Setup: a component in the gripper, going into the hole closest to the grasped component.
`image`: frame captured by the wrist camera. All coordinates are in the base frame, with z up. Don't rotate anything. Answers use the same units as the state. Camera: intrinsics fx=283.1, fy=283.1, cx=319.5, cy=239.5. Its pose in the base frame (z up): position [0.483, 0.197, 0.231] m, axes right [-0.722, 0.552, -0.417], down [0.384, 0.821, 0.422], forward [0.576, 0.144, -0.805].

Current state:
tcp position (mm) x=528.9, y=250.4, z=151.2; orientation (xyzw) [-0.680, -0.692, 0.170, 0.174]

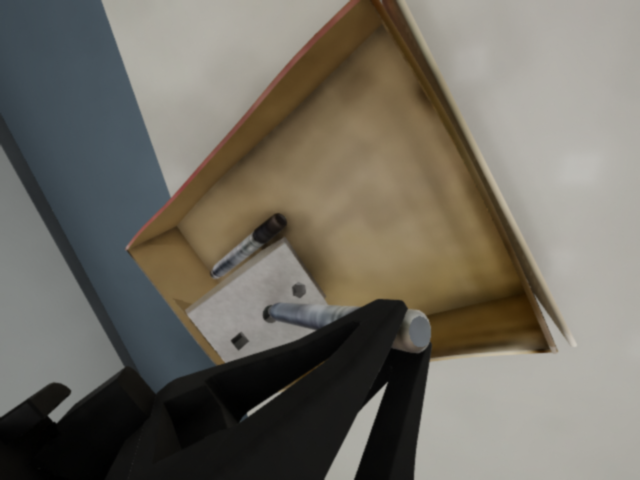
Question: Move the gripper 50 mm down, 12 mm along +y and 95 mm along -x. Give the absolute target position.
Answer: x=433.9, y=262.4, z=101.2
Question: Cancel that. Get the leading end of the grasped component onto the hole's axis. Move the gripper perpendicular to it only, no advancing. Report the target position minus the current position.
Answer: x=0.2, y=3.5, z=0.4
